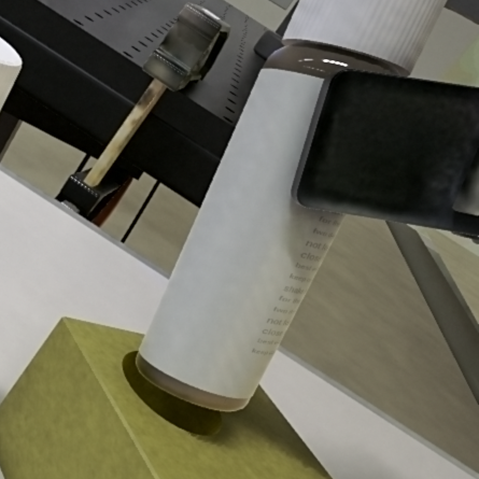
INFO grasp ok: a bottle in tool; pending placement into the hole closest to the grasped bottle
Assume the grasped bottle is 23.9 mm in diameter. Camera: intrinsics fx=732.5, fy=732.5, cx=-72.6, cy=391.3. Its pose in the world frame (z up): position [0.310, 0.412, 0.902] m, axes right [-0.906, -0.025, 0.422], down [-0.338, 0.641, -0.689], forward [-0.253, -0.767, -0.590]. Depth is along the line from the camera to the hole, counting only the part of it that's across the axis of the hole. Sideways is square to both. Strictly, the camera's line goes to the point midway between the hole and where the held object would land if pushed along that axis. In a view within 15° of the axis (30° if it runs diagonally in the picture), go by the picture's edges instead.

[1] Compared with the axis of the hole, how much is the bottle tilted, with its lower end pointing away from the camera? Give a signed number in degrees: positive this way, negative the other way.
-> -8

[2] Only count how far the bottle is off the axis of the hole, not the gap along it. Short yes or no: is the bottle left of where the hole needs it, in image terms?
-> No

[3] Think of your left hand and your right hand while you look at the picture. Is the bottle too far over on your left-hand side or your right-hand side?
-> It's too far over on the right-hand side.

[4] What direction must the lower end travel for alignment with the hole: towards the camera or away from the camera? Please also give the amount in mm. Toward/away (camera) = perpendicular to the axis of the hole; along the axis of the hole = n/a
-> 3 mm away

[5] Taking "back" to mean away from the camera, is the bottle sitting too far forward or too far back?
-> too far forward

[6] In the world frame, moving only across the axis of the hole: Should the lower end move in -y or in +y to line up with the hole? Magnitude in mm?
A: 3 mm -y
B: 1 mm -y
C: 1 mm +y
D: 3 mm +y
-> A

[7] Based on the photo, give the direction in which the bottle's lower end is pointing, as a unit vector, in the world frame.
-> [-0.14, 0.27, -0.95]

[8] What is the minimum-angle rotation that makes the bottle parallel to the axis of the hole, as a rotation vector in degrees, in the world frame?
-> [-16, -8, 0]

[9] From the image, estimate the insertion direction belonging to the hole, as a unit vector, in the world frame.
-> [0.00, 0.00, -1.00]

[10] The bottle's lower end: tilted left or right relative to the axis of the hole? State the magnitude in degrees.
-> 16° right
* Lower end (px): (187, 386)
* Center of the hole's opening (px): (172, 391)
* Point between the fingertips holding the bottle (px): (292, 135)
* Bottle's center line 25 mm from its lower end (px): (241, 272)
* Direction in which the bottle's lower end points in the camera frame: [-0.28, 0.88, 0.39]
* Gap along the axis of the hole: 4 mm
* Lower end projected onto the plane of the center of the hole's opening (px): (174, 400)
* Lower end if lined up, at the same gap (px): (184, 377)
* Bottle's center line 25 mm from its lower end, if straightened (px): (271, 293)
